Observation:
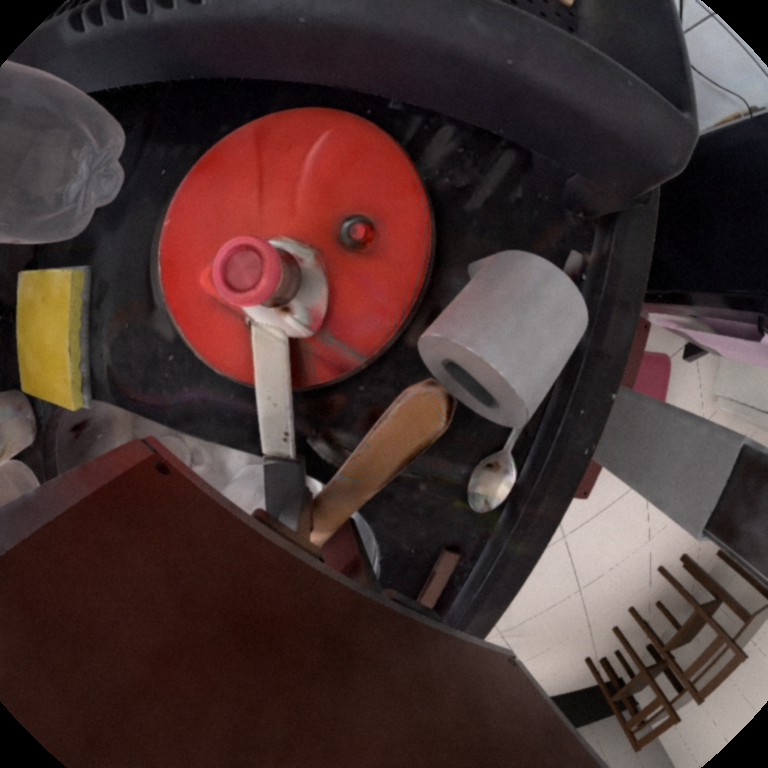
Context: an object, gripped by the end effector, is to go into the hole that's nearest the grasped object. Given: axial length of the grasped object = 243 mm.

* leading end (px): (445, 388)
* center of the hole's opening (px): (470, 384)
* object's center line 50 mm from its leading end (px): (374, 464)
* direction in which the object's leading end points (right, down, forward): [0.67, -0.74, -0.07]
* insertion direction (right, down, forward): [0.65, -0.74, 0.18]
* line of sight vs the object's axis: 88 degrees
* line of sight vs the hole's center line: 70 degrees
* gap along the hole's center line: 5.6 mm
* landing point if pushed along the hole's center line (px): (452, 379)

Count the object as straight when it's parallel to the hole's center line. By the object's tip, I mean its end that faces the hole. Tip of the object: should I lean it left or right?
Left.

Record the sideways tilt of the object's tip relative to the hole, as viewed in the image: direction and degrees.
Right, 3°

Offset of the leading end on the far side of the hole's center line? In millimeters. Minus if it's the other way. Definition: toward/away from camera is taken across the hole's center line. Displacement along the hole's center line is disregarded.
10.8

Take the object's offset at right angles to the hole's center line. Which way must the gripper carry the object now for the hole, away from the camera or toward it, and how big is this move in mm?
Toward the camera, 10.8 mm.

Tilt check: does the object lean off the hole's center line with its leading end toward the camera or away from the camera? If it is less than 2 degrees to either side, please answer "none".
toward

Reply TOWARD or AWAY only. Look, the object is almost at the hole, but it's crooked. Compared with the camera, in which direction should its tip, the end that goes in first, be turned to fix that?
AWAY
